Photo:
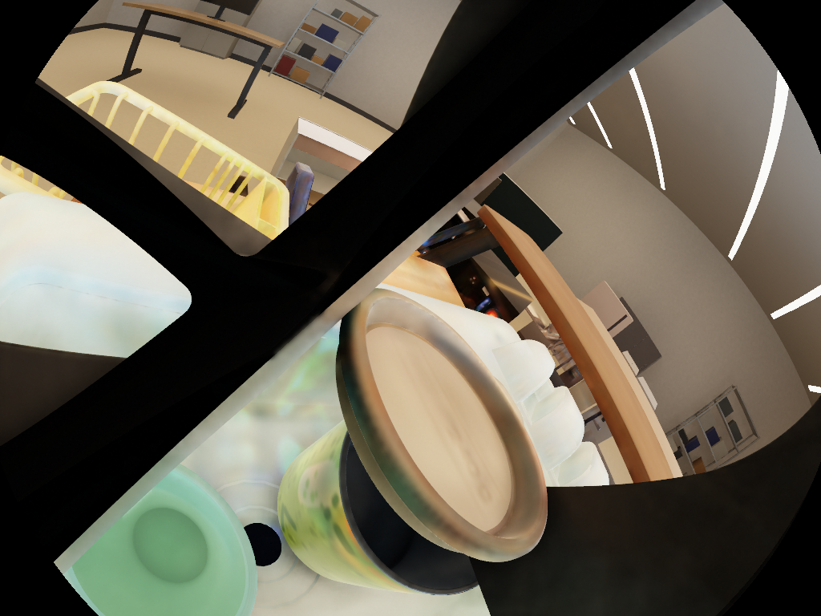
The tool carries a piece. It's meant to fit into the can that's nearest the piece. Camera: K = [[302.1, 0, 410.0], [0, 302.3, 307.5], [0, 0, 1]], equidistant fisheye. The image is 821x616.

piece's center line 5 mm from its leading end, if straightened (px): [457, 414]

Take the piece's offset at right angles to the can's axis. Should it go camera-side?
No.

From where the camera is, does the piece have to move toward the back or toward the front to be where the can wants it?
back
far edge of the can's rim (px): [500, 450]
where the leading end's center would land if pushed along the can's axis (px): [403, 444]
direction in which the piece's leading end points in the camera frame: [-0.72, 0.63, 0.31]

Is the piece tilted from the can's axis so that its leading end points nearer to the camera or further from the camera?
nearer

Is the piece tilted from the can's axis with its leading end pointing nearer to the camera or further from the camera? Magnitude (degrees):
14 degrees nearer
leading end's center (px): [442, 423]
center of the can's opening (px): [447, 482]
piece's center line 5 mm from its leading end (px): [459, 412]
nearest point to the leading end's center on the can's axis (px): [489, 465]

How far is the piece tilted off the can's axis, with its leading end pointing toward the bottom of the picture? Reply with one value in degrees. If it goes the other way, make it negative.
+4

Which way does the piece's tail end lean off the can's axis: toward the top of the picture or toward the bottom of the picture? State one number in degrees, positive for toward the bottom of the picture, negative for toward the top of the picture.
-4
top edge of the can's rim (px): [404, 387]
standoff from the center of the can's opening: 15 mm
